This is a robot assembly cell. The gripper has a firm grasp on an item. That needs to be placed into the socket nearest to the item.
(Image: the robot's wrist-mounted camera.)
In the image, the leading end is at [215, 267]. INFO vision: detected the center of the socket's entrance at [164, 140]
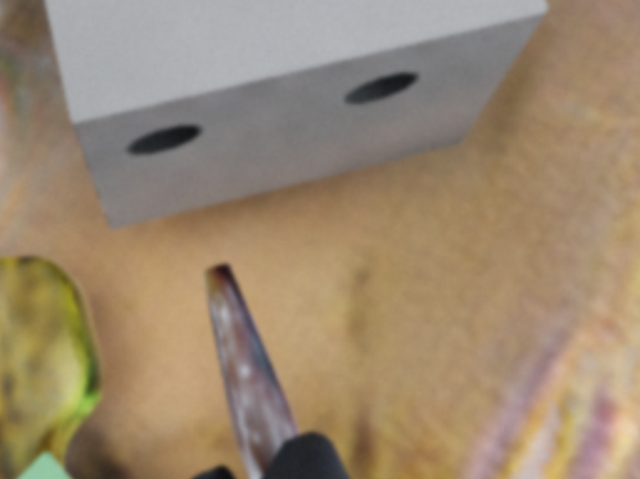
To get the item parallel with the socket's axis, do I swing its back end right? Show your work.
Leading end at [215, 267]
10 mm back along its center line: [246, 370]
If it were straight, that would be at [242, 375]
The difference has a component of 5.3 px right
At about 11.21 px/mm, that's 5.3 / 11.21 = 0.5 mm
Its back end leans asin(0.5 / 10) = 3° that way, so its leading end points left
Final answer: No
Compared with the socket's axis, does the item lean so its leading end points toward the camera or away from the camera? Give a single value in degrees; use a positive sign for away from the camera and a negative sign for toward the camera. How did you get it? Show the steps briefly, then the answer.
Leading end at [215, 267]
10 mm back along its center line: [246, 370]
If it were straight, that would be at [242, 375]
The difference has a component of 1.6 px toward the camera
At about 1.22 px/mm, that's 1.6 / 1.22 = 1.3 mm
Its back end leans asin(1.3 / 10) = 7° that way, so its leading end points away from the camera
Final answer: 7
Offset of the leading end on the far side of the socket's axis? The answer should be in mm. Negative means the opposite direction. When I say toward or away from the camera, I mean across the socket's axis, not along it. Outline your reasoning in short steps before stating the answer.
Leading end at [215, 267], socket at [164, 140]
Gap along the axis ≈ 13.9 mm
Pushed straight in, it lands at [180, 129]
Its miss has a component of 6.3 px toward the camera
Scale that way ≈ 3.16 px/mm
Offset = 6.3 / 3.16 = 2.0 mm
Final answer: -2.0
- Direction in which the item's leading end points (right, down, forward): [-0.29, -0.83, 0.47]
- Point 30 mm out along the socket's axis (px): [240, 450]
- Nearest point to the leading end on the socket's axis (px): [197, 276]
